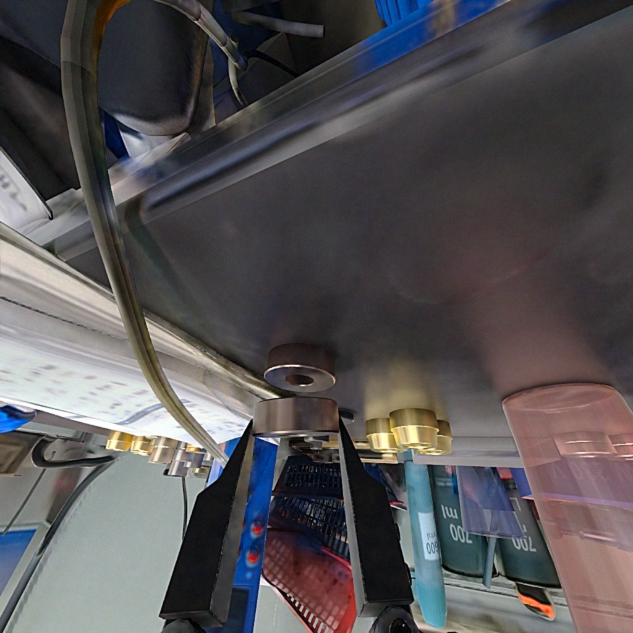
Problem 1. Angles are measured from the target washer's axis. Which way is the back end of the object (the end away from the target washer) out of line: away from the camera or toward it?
Away from the camera
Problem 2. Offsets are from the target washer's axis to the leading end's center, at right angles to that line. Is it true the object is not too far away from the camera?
Yes
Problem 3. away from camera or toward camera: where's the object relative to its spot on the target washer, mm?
toward camera, 11 mm
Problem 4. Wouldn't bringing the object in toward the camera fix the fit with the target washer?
No
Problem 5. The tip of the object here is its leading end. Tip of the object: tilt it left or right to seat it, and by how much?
Right by 6°
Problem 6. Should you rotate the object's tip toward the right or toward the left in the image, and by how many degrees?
Toward the right, 6°
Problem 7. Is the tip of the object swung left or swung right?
It's swung left.
